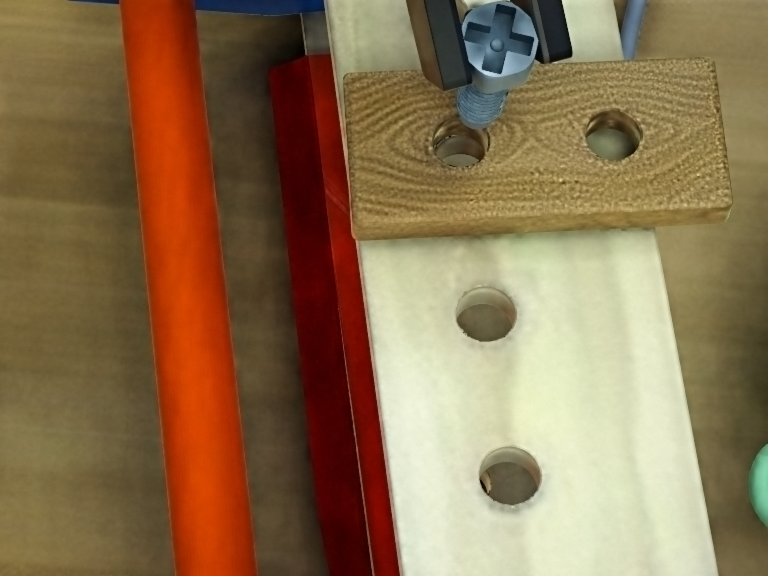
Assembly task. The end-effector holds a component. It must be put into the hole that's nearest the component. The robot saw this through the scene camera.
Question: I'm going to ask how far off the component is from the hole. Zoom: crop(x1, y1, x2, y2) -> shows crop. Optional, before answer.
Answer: crop(350, 0, 580, 230)
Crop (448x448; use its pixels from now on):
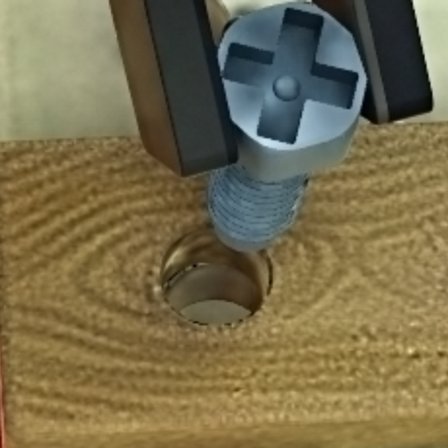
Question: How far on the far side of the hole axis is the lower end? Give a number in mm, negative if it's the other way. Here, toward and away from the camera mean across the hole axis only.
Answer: 5.2
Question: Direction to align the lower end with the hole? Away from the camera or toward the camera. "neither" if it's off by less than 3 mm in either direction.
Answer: toward
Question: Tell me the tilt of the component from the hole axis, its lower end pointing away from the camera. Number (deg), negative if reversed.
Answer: 10
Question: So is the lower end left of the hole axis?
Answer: no
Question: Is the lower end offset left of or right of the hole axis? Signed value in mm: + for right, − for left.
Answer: 3.1
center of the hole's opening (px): (214, 274)
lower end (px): (246, 220)
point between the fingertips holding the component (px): (287, 128)
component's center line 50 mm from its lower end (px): (288, 82)
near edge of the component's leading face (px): (242, 253)
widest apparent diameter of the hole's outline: 110 px
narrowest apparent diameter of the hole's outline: 96 px
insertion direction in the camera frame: [-0.02, 0.41, 0.91]
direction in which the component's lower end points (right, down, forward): [-0.06, 0.24, 0.97]
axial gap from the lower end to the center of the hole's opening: 4.6 mm
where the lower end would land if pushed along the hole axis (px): (244, 238)
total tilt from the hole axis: 10 degrees
